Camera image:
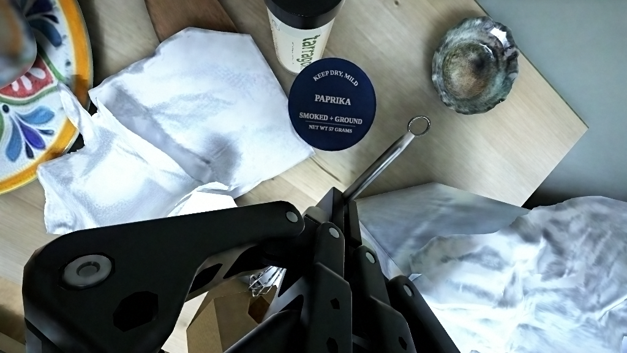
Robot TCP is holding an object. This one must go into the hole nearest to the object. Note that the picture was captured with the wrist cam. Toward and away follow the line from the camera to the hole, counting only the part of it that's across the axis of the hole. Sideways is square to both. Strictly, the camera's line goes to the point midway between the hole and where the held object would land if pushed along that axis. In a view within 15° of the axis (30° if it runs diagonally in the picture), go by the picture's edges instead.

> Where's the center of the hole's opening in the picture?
(259, 309)

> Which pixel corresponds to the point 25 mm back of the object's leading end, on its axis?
(267, 276)

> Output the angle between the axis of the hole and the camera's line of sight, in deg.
40 deg

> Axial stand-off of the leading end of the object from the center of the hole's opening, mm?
5 mm

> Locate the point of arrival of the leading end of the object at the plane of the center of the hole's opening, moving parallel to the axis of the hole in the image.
(249, 293)

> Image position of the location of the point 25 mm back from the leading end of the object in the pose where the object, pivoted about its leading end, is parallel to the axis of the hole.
(269, 272)

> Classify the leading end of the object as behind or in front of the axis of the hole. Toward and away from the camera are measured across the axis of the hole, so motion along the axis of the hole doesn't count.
behind

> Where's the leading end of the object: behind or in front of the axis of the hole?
behind

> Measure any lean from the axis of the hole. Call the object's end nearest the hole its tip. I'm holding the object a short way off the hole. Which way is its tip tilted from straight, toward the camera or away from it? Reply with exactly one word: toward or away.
away

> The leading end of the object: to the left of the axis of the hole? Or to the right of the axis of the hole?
left

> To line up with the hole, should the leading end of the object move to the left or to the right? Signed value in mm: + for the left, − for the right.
-14

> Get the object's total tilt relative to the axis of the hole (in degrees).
9 deg
